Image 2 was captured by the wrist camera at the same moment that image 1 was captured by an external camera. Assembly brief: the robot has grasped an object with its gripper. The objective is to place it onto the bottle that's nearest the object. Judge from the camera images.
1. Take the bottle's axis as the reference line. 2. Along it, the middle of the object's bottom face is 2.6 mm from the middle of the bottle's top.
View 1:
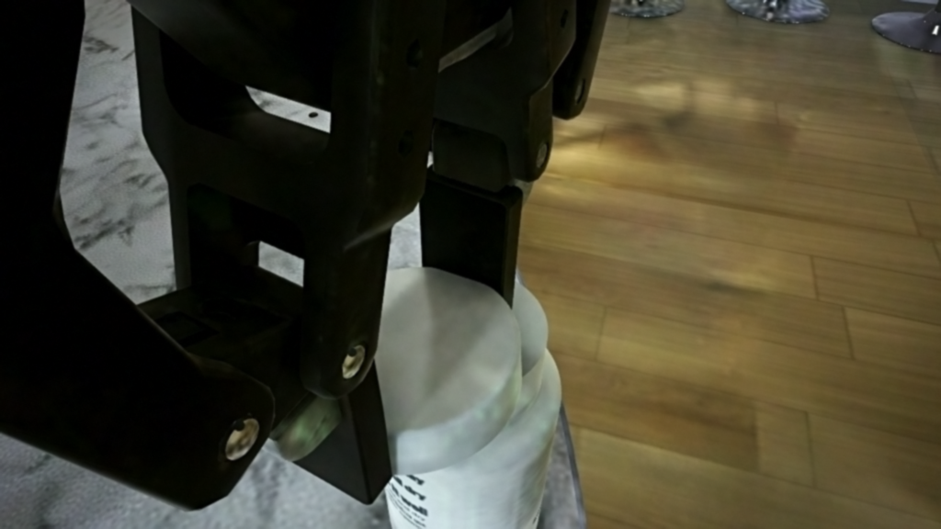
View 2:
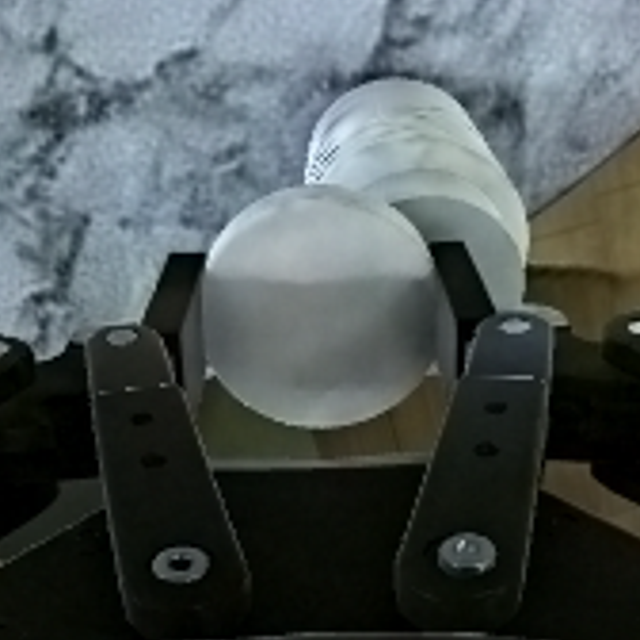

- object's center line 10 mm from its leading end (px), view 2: (319, 315)
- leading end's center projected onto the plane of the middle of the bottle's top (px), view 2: (320, 292)
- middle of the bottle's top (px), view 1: (465, 324)
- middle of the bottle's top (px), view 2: (426, 290)
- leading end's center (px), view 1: (414, 378)
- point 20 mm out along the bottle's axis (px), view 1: (465, 264)
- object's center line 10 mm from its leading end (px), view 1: (408, 348)
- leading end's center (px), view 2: (320, 297)
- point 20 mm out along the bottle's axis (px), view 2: (437, 335)
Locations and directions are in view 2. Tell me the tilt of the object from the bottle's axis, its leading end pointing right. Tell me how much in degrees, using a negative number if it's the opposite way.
-1
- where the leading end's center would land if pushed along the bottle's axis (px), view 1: (415, 385)
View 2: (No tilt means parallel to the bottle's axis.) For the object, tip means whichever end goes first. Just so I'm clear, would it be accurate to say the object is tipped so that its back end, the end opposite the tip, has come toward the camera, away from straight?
Yes
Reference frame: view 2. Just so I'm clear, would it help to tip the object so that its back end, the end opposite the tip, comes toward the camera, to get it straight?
No
